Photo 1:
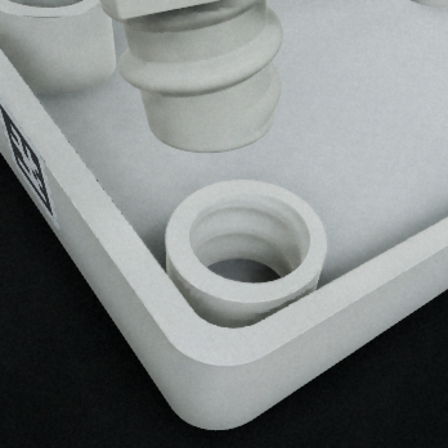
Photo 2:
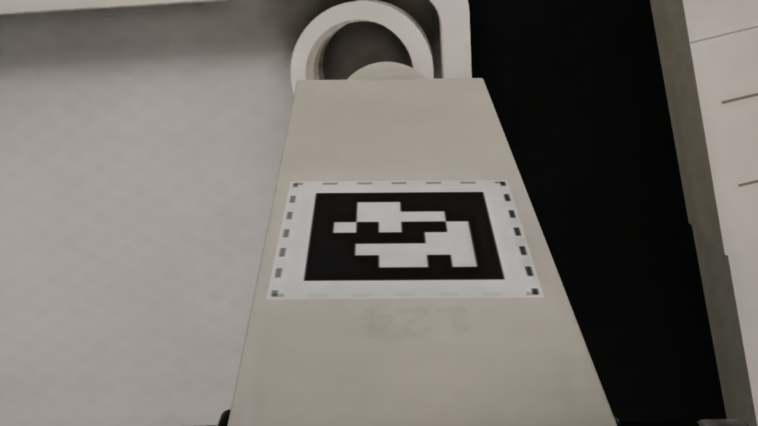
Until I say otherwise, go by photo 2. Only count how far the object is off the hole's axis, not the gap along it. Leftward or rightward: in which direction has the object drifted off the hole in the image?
Rightward
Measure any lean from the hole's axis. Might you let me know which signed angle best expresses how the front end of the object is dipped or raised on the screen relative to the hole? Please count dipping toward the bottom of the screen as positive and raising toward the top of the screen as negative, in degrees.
-13°
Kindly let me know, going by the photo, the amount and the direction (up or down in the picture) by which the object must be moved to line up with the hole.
Up, 3.9 mm
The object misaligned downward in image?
Yes
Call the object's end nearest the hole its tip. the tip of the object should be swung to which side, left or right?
right
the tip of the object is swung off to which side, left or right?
left
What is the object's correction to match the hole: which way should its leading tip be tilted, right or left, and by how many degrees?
Right, 4 degrees
